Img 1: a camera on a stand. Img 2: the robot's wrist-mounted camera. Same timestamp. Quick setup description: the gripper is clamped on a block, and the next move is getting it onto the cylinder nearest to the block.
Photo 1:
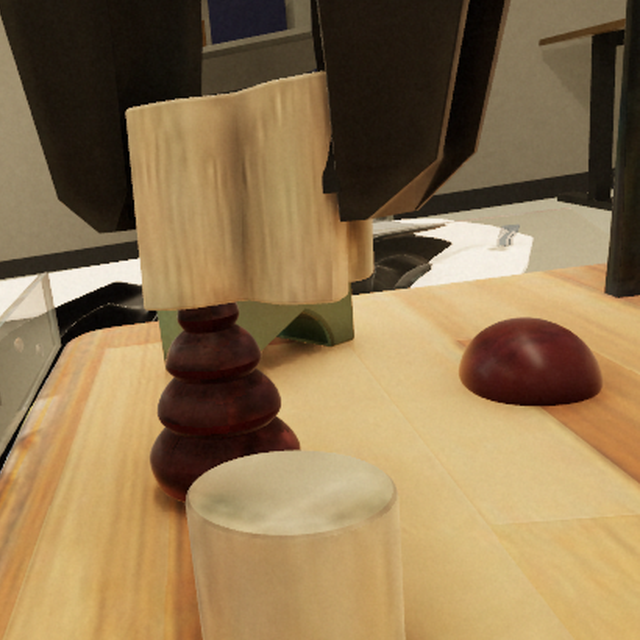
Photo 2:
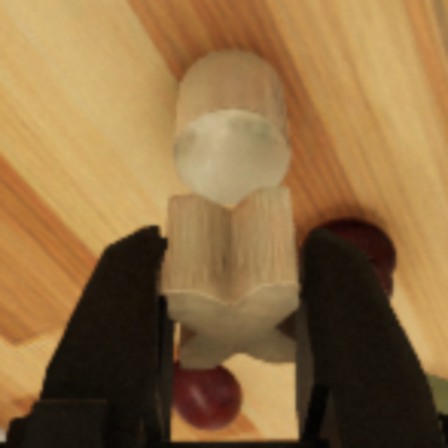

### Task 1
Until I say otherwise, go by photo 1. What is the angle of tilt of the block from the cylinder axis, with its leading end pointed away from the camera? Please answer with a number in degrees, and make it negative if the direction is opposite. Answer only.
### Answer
-3.8
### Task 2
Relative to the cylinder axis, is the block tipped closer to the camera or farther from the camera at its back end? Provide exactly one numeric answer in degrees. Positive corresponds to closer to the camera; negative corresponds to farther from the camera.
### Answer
-3.8
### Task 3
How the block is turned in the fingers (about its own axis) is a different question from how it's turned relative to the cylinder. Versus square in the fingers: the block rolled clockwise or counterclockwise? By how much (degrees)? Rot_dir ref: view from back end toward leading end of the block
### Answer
6.6° counterclockwise
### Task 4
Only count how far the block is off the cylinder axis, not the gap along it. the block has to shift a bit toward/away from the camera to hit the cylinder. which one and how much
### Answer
away, 1.4 mm
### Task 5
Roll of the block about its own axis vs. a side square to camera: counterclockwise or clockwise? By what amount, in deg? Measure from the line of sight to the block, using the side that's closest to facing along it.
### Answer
16.2° clockwise
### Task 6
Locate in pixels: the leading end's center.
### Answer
(262, 291)
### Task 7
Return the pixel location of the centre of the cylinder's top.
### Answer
(287, 487)
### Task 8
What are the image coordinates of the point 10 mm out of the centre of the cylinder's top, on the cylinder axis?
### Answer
(281, 421)
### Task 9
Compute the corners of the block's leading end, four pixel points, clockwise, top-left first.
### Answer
(139, 312), (207, 282), (376, 272), (339, 303)
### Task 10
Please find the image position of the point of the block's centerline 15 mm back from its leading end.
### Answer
(255, 173)
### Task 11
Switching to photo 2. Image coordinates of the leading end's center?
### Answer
(234, 234)
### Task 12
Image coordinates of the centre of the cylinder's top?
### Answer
(232, 160)
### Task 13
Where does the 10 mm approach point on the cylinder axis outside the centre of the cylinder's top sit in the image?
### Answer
(232, 185)
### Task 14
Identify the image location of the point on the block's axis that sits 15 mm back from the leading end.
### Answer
(235, 290)
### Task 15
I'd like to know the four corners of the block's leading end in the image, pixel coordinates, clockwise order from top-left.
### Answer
(165, 194), (289, 184), (294, 269), (187, 277)
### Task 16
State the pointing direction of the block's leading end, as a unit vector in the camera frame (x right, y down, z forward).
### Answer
[-0.01, -0.75, 0.66]
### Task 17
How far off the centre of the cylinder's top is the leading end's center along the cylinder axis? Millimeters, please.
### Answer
28.9 mm
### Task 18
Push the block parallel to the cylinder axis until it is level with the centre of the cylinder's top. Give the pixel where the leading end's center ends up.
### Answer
(233, 154)
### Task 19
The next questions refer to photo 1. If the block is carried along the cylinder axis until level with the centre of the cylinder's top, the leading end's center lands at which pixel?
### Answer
(280, 491)
